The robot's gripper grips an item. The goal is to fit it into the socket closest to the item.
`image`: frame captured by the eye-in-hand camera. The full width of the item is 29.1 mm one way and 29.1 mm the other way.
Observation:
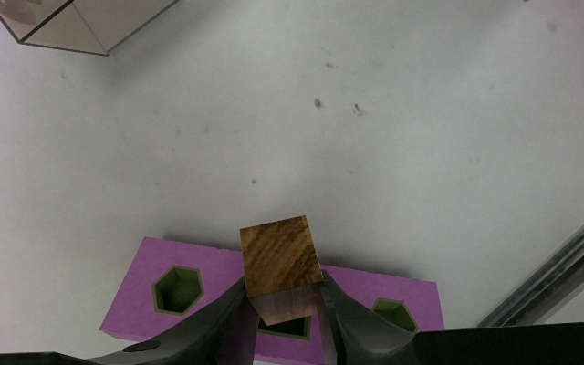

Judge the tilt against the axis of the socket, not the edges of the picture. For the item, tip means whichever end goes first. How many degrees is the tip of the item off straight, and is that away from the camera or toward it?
5.1°, away from the camera

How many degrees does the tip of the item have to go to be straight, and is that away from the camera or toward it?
5.1°, toward the camera

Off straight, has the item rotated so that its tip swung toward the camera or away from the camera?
Away from the camera

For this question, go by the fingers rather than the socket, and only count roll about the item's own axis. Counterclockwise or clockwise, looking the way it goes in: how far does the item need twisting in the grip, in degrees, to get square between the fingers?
clockwise, 10.3 degrees

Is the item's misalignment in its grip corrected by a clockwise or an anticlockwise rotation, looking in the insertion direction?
Clockwise

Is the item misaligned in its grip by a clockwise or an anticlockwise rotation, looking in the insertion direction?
Anticlockwise

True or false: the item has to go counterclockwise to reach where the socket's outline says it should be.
False.

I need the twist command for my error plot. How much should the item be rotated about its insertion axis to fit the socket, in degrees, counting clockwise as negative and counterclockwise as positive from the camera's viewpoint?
-19.1°

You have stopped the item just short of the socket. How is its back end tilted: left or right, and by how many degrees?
Left, 7.3°

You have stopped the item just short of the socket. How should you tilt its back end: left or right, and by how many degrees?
Right, 7.3°
